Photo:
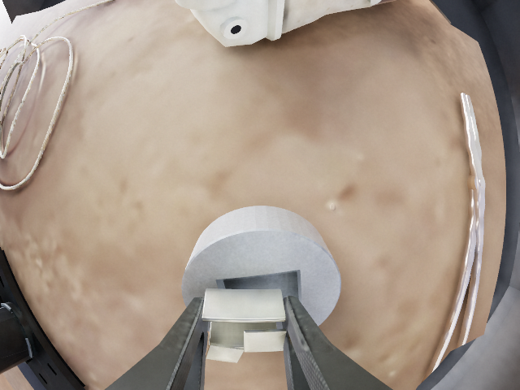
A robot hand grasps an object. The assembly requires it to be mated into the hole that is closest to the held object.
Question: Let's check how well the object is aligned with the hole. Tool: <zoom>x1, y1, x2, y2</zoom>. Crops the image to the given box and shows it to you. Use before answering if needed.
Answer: <zoom>140, 180, 340, 380</zoom>
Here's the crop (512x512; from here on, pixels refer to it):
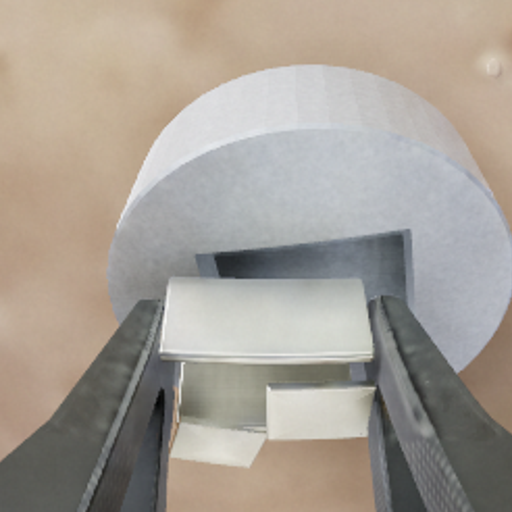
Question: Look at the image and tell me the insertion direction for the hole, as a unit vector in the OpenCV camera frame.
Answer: [-0.03, -0.31, 0.95]
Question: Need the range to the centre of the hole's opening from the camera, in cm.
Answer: 11.4 cm
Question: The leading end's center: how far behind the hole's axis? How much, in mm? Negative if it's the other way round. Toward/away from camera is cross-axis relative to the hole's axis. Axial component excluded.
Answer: -0.5
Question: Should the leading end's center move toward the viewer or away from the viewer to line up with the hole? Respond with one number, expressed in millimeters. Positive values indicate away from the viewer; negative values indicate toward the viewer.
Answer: +0.5
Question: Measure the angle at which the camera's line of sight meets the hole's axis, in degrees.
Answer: 44.0
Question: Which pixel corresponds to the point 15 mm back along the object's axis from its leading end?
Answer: [266, 384]
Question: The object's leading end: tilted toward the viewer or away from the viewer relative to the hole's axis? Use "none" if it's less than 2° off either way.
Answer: toward
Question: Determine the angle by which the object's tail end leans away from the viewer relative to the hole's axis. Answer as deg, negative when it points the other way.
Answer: +8.4
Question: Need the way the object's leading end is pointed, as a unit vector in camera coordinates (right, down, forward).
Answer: [-0.06, -0.45, 0.89]
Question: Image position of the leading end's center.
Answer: [265, 315]
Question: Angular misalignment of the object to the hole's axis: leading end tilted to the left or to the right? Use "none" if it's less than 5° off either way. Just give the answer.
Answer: none
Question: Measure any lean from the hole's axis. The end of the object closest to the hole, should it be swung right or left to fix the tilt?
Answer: It should be swung right.
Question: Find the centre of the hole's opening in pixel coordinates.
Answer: [313, 308]
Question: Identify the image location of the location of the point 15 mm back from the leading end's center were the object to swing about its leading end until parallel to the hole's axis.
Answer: [262, 377]
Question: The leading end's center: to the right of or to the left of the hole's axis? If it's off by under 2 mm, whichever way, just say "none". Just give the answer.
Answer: left
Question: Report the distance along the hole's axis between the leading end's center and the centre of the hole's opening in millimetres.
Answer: 2.3 mm
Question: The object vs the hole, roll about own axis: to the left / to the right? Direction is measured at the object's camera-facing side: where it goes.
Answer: right
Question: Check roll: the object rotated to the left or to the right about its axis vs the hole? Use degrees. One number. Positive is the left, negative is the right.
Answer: -10.2
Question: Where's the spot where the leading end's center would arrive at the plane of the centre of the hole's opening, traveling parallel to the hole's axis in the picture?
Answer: [265, 307]
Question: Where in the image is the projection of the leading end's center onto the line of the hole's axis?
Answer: [313, 317]
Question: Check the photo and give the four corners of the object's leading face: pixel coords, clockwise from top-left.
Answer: [170, 270], [360, 271], [347, 349], [183, 349]
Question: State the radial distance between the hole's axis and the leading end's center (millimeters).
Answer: 8.8
